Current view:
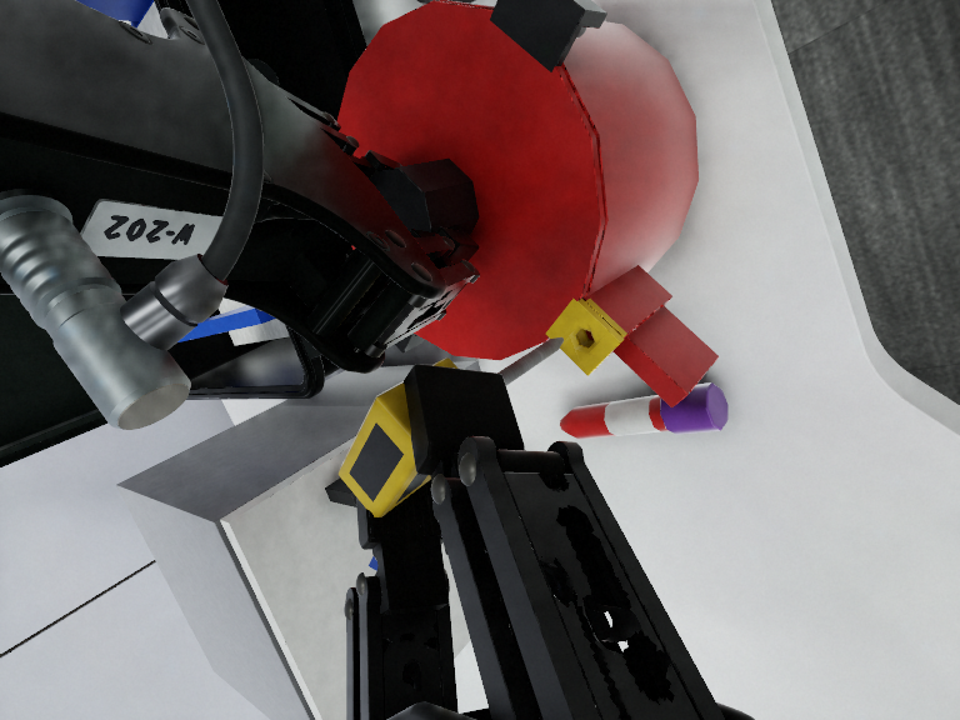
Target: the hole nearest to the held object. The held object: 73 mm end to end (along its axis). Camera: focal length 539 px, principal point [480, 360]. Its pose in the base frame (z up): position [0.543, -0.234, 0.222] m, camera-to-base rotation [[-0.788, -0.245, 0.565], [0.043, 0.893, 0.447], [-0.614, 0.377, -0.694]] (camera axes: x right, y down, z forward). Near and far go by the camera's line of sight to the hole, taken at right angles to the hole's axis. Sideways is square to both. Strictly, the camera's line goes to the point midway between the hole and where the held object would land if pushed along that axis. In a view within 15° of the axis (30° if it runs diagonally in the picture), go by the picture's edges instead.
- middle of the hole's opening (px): [582, 340]
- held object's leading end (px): [562, 339]
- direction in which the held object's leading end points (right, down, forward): [0.61, -0.36, 0.71]
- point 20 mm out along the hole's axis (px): [549, 364]
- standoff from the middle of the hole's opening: 14 mm
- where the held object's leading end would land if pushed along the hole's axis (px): [585, 323]
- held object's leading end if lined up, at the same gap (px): [559, 357]
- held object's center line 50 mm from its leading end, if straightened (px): [450, 416]
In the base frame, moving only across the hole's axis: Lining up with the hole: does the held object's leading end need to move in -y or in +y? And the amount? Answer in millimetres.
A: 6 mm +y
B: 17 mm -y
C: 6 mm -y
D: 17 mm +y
A
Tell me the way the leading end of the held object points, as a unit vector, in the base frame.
[0.01, 0.02, -1.00]
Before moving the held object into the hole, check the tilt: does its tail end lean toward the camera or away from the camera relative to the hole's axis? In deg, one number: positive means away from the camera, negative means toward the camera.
-1
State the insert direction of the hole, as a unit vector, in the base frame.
[0.00, 0.00, -1.00]
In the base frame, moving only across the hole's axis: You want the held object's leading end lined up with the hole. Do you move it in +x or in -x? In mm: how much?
+x, 1 mm
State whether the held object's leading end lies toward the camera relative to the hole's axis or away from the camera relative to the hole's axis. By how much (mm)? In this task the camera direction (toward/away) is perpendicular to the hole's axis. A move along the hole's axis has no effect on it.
toward, 5 mm
